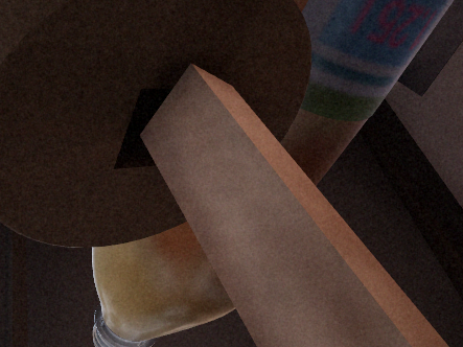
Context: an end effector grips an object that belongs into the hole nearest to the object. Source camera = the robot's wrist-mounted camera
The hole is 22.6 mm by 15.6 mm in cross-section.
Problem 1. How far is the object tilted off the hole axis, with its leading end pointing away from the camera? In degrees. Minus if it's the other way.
11

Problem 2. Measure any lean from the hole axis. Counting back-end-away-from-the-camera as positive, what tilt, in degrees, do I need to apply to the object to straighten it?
11 degrees

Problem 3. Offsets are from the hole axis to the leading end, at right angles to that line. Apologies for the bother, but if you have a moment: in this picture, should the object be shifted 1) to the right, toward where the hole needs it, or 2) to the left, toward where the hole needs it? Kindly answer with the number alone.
2

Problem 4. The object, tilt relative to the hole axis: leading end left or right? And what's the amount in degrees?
0°

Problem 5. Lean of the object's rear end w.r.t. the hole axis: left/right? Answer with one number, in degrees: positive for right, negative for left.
0

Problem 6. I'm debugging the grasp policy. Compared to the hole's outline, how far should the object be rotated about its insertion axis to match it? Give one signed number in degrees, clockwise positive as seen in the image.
-21°

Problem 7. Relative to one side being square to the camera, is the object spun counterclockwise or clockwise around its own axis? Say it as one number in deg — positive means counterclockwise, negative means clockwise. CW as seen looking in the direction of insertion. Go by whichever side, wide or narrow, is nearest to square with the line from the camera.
24

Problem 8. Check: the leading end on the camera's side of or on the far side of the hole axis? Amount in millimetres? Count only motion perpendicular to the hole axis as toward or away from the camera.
3.8 mm to the camera's side

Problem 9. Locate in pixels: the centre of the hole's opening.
x=158, y=129

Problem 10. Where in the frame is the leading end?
x=186, y=110

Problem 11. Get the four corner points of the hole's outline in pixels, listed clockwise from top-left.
x=141, y=88, x=205, y=88, x=173, y=164, x=113, y=169

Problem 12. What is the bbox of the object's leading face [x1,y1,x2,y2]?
[139, 62, 232, 153]

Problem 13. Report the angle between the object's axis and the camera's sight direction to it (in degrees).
38

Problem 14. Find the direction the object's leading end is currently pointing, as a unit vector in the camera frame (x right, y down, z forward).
[-0.39, -0.58, 0.71]

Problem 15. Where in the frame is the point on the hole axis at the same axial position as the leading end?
x=164, y=138

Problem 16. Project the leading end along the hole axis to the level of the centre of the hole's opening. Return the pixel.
x=180, y=101

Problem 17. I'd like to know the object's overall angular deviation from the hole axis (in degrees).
11
